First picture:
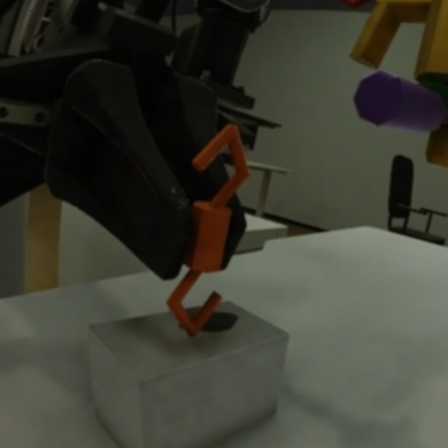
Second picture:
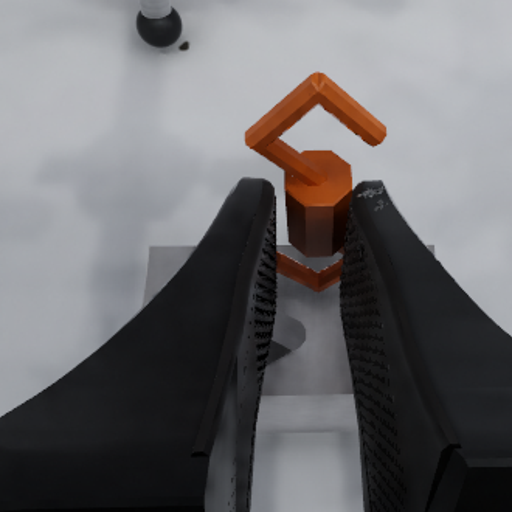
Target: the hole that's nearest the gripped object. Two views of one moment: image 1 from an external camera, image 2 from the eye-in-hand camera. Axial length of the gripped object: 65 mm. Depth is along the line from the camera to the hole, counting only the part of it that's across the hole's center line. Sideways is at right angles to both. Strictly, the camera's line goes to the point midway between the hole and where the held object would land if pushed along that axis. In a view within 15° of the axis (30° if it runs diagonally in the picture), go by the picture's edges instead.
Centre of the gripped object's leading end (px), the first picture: (191, 335)
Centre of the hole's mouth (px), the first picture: (209, 321)
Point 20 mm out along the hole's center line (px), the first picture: (216, 268)
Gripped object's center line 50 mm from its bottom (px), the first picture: (219, 177)
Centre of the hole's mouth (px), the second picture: (241, 335)
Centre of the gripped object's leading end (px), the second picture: (318, 286)
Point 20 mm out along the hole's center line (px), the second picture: (231, 300)
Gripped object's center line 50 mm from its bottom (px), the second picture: (318, 145)
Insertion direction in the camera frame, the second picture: [-0.07, 0.45, 0.89]
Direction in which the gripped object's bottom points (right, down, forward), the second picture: [-0.07, 0.50, 0.86]
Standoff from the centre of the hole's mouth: 2.4 mm
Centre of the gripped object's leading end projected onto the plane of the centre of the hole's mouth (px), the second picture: (318, 290)
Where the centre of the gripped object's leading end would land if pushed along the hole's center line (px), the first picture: (191, 342)
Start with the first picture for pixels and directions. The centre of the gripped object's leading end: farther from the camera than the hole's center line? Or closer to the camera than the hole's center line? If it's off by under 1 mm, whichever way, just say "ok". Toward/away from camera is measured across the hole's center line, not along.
Closer
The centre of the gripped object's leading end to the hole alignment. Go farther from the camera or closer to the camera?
Farther
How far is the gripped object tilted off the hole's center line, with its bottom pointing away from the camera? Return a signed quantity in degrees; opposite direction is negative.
3
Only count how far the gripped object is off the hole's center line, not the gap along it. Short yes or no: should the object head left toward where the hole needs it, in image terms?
No
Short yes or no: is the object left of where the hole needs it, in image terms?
Yes
